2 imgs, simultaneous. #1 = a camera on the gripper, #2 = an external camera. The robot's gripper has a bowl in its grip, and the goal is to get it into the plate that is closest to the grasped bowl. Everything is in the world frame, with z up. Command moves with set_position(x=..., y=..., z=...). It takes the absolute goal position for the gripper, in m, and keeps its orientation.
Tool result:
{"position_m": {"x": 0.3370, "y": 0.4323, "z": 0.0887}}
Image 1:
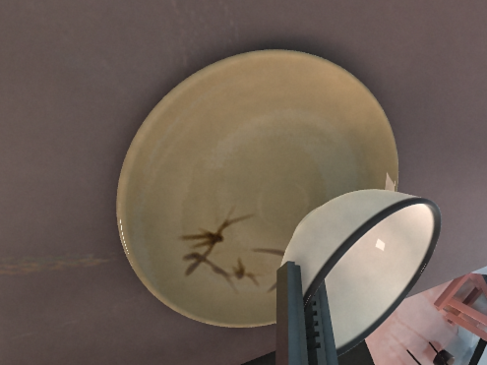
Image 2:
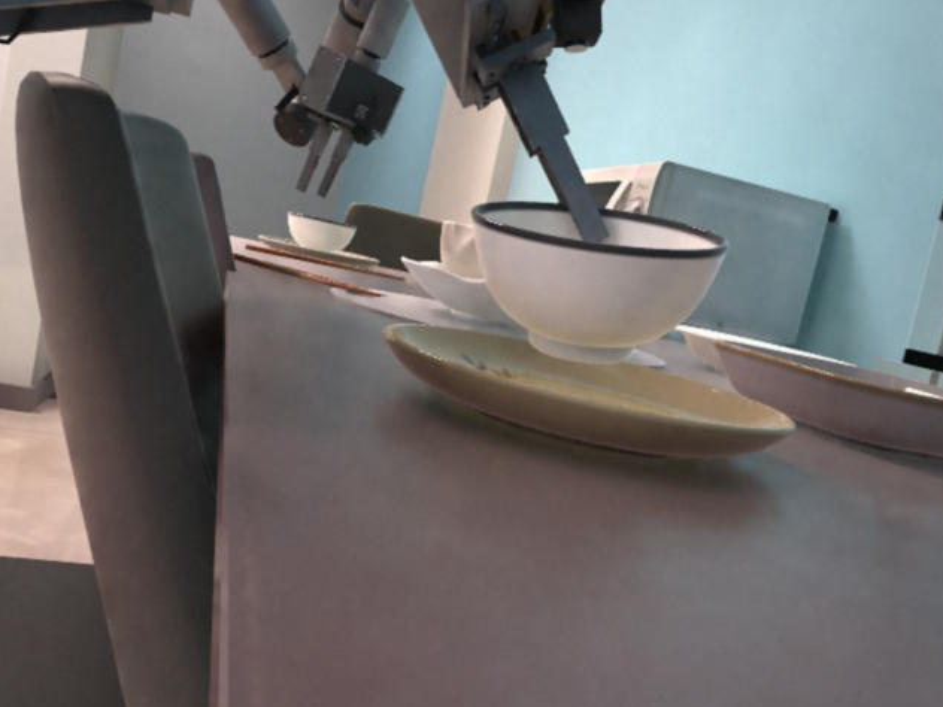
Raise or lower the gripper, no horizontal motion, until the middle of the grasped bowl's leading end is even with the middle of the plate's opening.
set_position(x=0.3370, y=0.4323, z=0.0773)

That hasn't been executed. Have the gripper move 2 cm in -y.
set_position(x=0.3370, y=0.4123, z=0.0887)
